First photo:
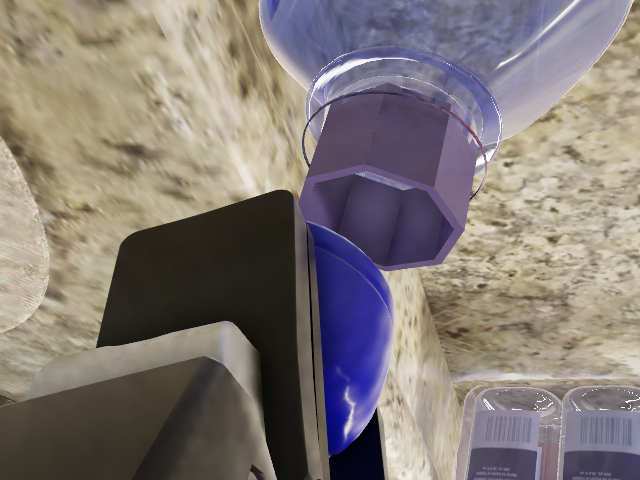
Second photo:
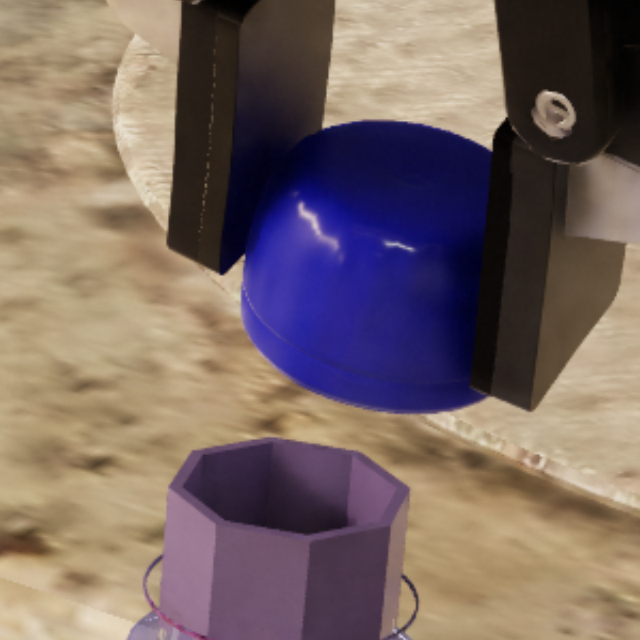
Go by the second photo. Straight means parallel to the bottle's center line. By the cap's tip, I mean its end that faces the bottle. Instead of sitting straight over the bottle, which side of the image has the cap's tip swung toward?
Left
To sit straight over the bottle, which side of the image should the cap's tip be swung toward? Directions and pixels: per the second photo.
Right
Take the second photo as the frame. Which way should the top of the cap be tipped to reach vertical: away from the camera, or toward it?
away
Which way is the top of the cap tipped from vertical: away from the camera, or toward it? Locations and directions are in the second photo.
toward
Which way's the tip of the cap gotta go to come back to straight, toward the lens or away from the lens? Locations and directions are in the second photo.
Toward
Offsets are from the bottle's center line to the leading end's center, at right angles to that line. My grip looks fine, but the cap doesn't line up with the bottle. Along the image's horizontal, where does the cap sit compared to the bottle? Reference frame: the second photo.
To the right of it.
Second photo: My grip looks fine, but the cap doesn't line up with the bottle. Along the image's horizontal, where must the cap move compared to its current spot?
To the left of it.
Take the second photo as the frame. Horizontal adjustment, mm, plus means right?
-8.1 mm
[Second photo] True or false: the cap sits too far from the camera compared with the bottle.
True
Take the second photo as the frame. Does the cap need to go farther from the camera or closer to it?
Closer to the camera, by 5.8 mm.
